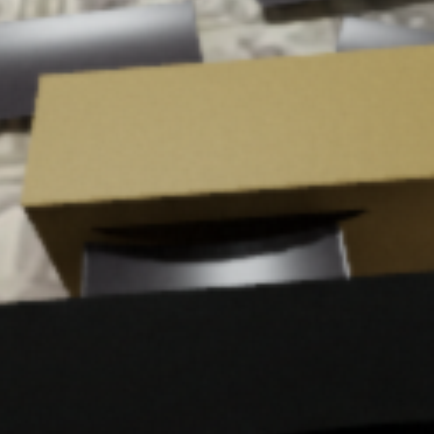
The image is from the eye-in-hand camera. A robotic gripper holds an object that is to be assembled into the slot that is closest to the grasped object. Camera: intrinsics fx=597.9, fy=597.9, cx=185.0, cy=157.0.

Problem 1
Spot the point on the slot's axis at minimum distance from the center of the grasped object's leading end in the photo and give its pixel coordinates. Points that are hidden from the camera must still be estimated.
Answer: (230, 236)
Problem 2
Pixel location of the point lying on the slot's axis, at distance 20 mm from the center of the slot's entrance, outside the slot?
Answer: (239, 332)
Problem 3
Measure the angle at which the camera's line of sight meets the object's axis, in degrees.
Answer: 68°
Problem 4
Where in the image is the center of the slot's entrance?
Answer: (229, 232)
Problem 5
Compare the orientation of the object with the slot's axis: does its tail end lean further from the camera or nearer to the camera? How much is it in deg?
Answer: Further, 8°
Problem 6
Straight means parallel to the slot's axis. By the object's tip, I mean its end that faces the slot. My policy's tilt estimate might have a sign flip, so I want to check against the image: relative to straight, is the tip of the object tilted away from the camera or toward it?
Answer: The tip is tilted toward the camera.
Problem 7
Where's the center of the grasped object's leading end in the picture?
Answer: (211, 238)
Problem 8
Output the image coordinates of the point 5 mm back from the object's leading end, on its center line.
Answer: (213, 262)
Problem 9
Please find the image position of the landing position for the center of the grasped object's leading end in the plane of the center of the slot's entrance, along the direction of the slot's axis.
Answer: (210, 233)
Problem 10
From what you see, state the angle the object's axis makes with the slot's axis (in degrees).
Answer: 8°
